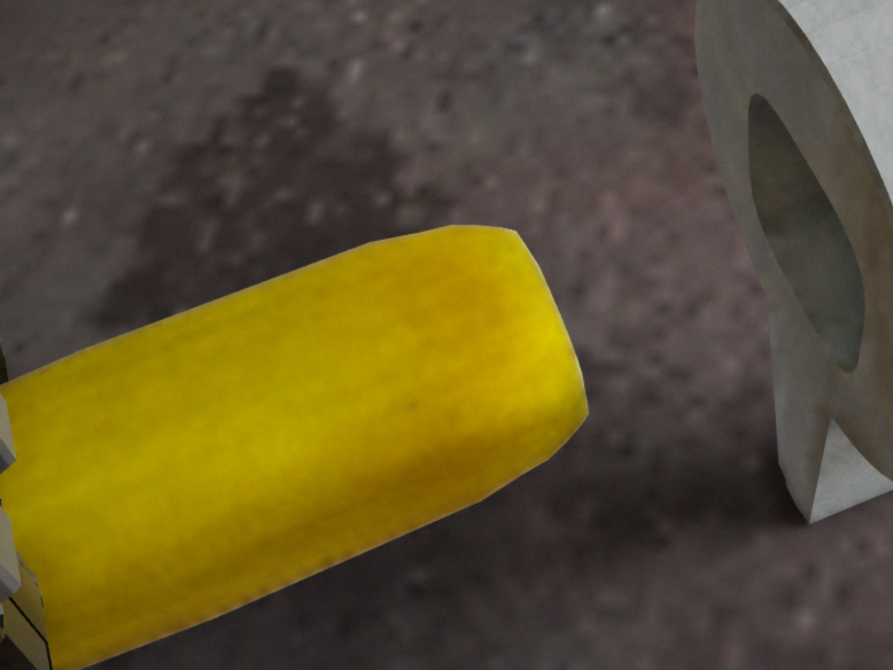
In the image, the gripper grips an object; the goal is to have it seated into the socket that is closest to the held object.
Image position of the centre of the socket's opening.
(802, 237)
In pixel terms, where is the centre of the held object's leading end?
(560, 320)
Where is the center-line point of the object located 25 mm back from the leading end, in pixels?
(376, 395)
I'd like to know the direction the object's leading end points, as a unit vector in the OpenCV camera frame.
[0.93, -0.38, 0.02]
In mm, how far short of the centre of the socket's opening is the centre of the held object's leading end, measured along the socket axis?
31.3 mm
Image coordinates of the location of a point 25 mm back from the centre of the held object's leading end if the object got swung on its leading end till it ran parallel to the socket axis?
(376, 395)
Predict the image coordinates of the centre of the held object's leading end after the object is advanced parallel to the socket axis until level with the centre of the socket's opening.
(788, 227)
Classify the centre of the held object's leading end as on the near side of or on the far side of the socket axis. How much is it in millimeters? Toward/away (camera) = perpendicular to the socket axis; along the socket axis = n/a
Far side, 4.3 mm
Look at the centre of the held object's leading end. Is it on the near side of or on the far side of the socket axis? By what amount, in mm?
Far side, 4.3 mm
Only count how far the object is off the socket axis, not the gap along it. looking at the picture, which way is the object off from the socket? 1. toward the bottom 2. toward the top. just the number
2
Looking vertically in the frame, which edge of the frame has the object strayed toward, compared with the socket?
The top edge
